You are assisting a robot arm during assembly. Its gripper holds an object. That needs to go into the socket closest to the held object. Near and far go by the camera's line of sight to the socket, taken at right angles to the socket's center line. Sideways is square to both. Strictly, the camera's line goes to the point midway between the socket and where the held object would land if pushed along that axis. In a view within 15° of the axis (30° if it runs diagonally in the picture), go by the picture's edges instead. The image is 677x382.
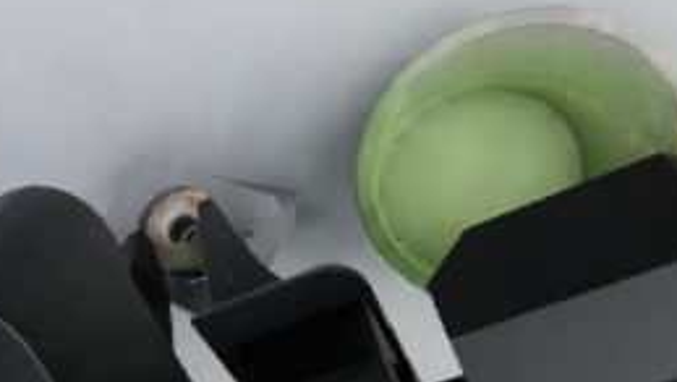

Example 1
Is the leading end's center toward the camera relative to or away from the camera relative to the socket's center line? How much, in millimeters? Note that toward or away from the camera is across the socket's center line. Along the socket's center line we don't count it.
Toward, 15.0 mm
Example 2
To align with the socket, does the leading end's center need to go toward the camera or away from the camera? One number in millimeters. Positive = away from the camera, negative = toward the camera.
+15.0
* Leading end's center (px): [197, 243]
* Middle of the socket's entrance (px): [171, 222]
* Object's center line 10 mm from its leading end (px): [181, 232]
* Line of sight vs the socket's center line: 40°
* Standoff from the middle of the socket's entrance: 3.3 mm
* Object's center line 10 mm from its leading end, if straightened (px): [180, 229]
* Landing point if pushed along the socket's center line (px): [202, 247]
